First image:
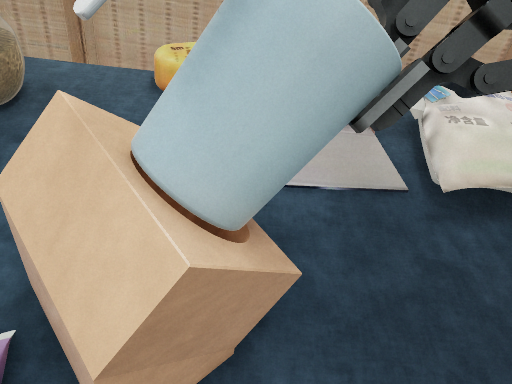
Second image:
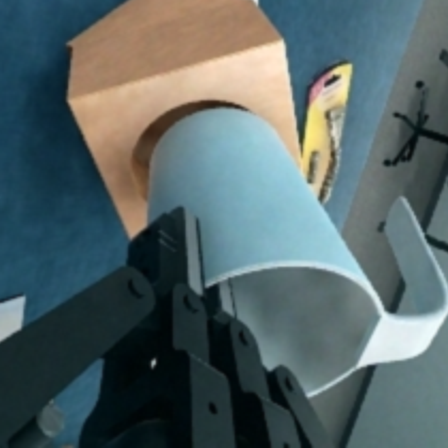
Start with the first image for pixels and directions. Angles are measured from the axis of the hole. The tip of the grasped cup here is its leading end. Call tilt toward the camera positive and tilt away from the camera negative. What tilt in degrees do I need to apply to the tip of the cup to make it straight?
-2°
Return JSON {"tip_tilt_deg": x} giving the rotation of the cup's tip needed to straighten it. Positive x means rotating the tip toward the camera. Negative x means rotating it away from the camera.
{"tip_tilt_deg": -2}
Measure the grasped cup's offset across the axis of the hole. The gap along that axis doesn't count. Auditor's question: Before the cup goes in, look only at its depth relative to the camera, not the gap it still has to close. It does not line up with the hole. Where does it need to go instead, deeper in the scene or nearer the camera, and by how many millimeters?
Deeper in the scene, 4.4 mm
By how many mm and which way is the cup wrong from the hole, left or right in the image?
4.3 mm left
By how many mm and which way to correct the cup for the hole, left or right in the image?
4.3 mm right
